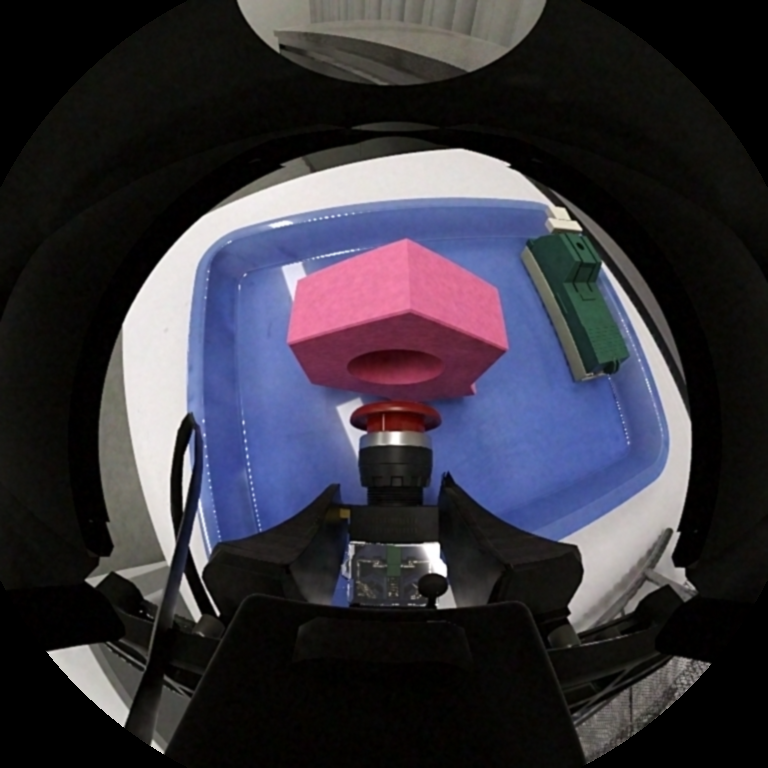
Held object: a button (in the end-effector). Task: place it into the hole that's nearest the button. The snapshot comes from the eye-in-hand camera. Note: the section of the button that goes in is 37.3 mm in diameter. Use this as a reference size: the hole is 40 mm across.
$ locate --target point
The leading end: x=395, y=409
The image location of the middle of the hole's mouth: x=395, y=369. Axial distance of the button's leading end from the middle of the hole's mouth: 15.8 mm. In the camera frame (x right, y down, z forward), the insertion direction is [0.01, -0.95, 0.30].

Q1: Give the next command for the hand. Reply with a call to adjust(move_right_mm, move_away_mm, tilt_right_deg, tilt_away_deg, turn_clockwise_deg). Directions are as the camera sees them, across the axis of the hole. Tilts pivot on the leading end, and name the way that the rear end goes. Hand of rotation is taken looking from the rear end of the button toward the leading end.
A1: adjust(0.2, -5.0, 0, 5, 0)
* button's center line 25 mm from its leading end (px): x=395, y=470
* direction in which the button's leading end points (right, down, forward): [0.02, -0.92, 0.39]
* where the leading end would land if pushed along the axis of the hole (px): x=395, y=373
